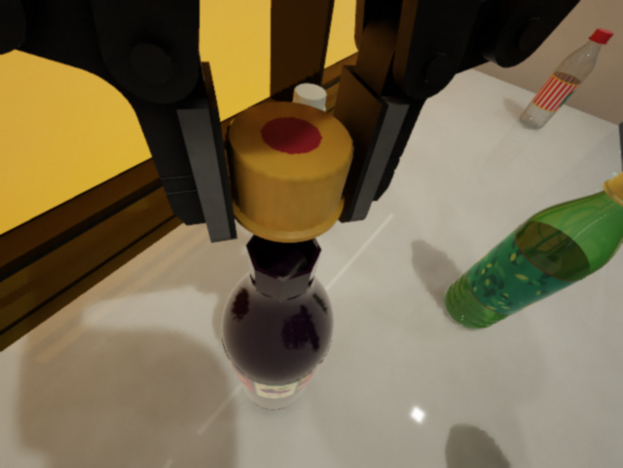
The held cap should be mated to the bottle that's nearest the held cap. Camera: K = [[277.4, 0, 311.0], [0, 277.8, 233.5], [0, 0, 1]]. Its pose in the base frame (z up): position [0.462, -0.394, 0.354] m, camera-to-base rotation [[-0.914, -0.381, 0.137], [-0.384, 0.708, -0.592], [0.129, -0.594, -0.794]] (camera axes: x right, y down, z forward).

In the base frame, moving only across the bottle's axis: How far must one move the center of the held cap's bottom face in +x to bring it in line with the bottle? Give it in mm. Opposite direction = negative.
-1.5

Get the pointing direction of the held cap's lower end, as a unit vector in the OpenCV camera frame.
[-0.13, 0.59, 0.80]

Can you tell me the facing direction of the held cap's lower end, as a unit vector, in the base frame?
[0.00, -0.01, -1.00]

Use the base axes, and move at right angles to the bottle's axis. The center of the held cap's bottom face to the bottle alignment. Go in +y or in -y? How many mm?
+y, 2.0 mm

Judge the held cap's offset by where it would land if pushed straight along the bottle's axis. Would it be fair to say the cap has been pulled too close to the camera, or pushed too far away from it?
pushed

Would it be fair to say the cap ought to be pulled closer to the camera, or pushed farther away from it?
pulled

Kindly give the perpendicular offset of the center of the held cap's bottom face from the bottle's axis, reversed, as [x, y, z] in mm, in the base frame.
[-1.5, 2.0, 0.0]

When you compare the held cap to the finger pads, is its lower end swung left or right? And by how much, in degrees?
right, 1°

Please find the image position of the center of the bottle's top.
(284, 247)

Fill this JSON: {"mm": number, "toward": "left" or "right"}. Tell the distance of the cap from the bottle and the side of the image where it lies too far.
{"mm": 0.6, "toward": "left"}

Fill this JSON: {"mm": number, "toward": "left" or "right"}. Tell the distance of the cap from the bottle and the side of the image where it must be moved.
{"mm": 0.6, "toward": "right"}

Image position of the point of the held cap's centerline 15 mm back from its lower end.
(290, 152)

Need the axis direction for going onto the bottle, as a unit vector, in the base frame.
[0.00, 0.00, -1.00]

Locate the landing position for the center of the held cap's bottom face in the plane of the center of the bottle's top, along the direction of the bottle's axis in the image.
(282, 241)

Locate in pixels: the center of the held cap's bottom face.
(286, 195)
